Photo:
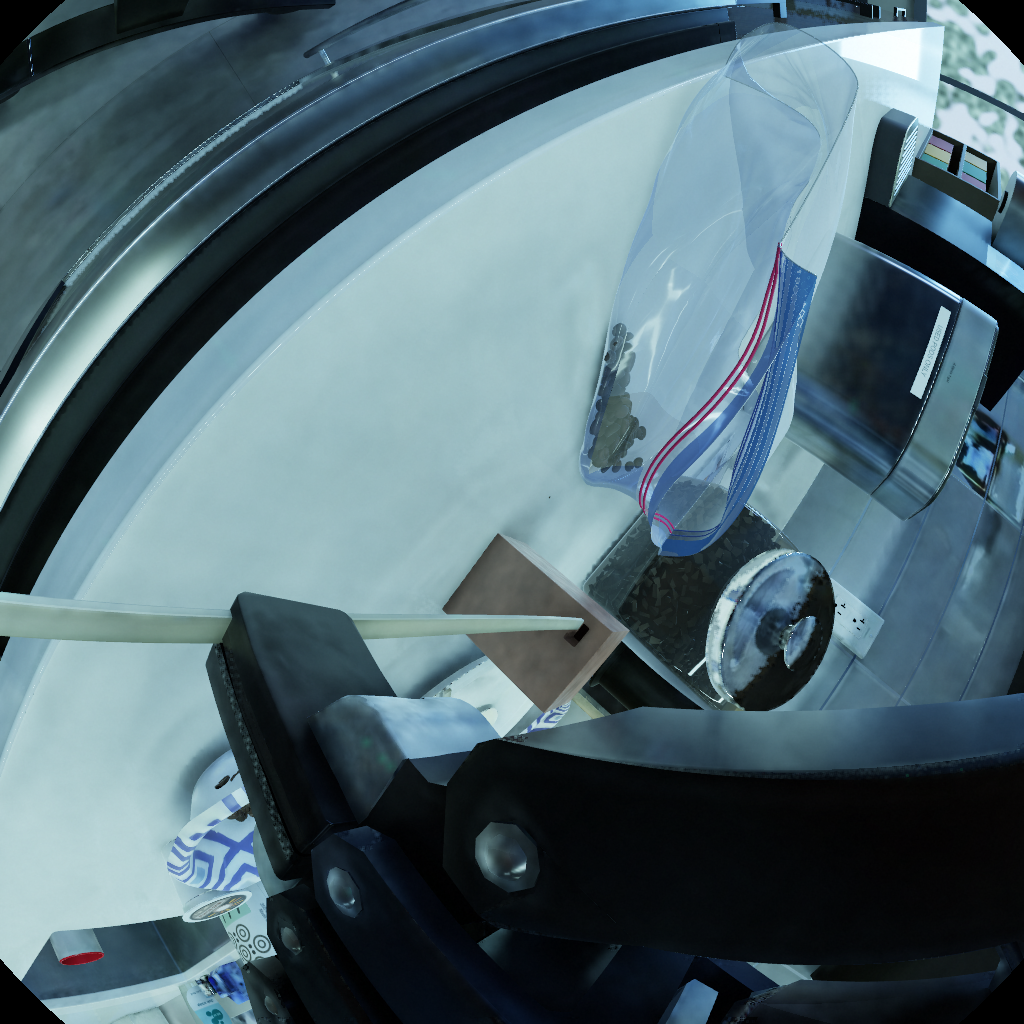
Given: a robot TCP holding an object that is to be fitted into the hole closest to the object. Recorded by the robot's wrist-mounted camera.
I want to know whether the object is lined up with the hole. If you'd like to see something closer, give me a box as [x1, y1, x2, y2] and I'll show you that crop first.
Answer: [530, 570, 630, 670]
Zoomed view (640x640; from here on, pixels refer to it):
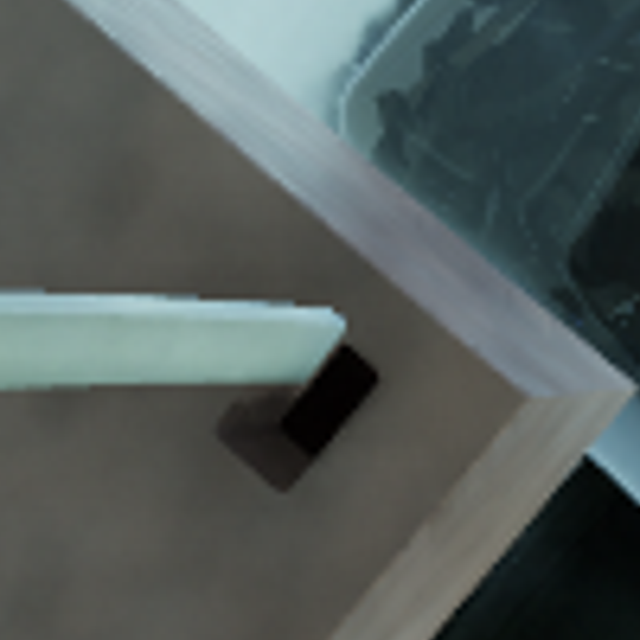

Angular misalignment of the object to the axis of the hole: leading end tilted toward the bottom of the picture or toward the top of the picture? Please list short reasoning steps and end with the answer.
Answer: Leading end at (317, 344)
50 mm back along its center line: (42, 371)
If it were straight, that would be at (35, 344)
The difference has a component of 27.8 px toward the bottom of the picture
At about 18.0 px/mm, that's 27.8 / 18.0 = 1.5 mm
Its tail end leans asin(1.5 / 50) = 2° that way, so its leading end points toward the top of the picture
So: Up

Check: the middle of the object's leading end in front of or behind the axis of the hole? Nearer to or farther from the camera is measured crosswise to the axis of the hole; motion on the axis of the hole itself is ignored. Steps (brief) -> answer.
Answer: Leading end at (317, 344), hole at (295, 404)
Gap along the axis ≈ 4.1 mm
Pushed straight in, it lands at (335, 344)
Its miss has a component of 40.8 px toward the viewer
Scale that way ≈ 13.22 px/mm
Offset = 40.8 / 13.22 = 3.1 mm
So: In front

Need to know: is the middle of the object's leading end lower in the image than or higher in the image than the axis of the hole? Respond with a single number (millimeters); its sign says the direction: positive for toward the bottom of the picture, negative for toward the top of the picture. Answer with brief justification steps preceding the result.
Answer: Leading end at (317, 344), hole at (295, 404)
Gap along the axis ≈ 4.1 mm
Pushed straight in, it lands at (335, 344)
Its miss has a component of 58.0 px toward the top of the picture
Scale that way ≈ 13.8 px/mm
Offset = 58.0 / 13.8 = 4.2 mm
So: -4.2

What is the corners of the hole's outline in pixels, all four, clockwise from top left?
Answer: (307, 309), (383, 375), (283, 498), (209, 431)

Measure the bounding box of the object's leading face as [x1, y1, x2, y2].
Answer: [285, 306, 349, 382]

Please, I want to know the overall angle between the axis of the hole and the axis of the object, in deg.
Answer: 2°
